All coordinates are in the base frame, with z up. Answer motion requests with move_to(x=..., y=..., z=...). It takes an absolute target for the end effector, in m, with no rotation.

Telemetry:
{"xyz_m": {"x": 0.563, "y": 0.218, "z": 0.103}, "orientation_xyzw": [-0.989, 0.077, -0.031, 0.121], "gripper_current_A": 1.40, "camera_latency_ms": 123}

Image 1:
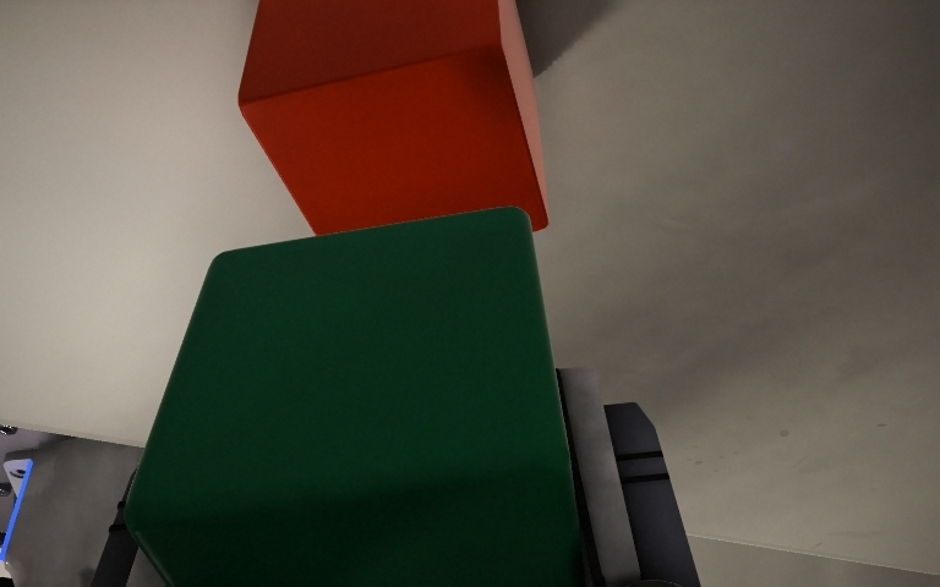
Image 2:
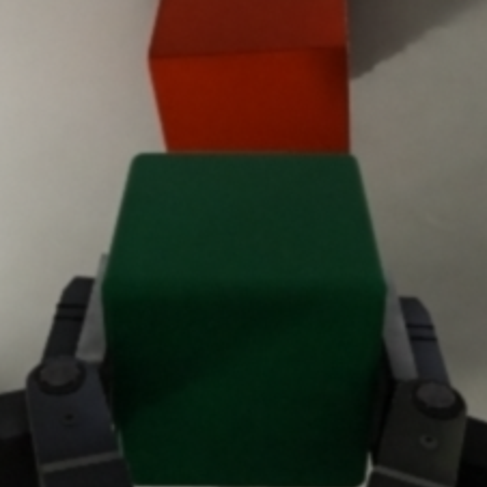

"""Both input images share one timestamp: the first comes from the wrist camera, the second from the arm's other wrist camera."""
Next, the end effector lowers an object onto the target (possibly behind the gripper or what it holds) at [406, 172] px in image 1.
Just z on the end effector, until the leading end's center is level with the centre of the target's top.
move_to(x=0.563, y=0.218, z=0.065)
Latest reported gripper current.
1.40 A
